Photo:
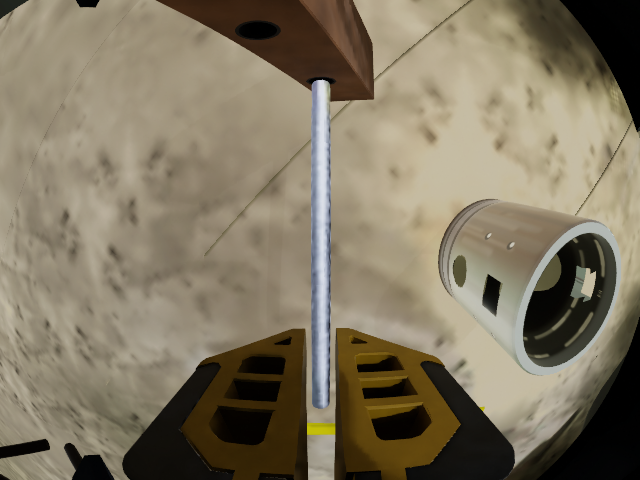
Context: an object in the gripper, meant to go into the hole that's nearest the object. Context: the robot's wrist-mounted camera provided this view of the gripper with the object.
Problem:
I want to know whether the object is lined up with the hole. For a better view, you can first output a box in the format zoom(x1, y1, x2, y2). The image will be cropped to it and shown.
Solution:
zoom(260, 30, 410, 180)
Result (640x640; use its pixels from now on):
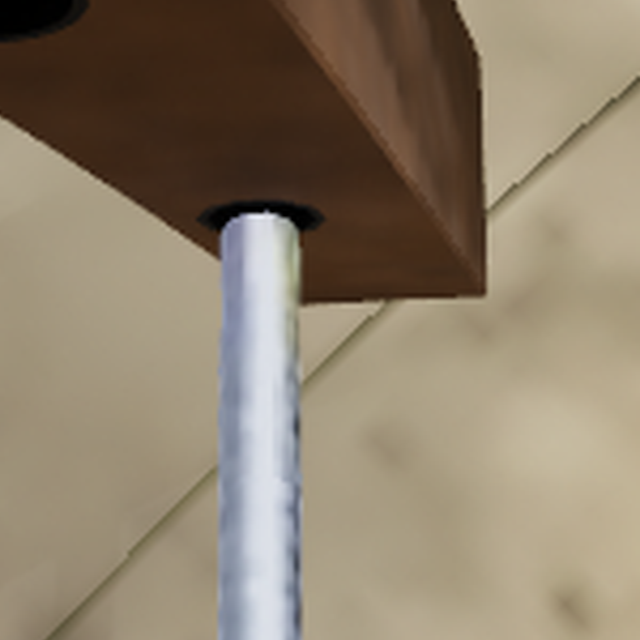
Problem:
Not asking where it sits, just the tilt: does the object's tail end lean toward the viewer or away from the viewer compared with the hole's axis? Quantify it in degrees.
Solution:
11° toward
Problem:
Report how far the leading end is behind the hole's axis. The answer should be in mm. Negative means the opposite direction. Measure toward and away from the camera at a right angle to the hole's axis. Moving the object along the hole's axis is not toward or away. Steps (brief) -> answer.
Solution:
Leading end at x=259, y=227, hole at x=261, y=219
Gap along the axis ≈ 3.1 mm
Pushed straight in, it lands at x=259, y=191
Its miss has a component of 27.6 px toward the viewer
Scale that way ≈ 3.64 px/mm
Offset = 27.6 / 3.64 = 7.6 mm
Final answer: -7.6
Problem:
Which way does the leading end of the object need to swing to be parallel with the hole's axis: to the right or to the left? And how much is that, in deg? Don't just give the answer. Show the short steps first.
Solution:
Leading end at x=259, y=227
30 mm back along its center line: x=260, y=584
If it were straight, that would be at x=260, y=593
The difference has a component of 0.3 px to the right
At about 13.1 px/mm, that's 0.3 / 13.1 = 0.0 mm
Its tail end leans asin(0.0 / 30) = 0° that way
Final answer: 0°
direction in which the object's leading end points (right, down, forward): [0.00, -1.00, -0.03]
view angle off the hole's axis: 72°
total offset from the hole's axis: 7.6 mm
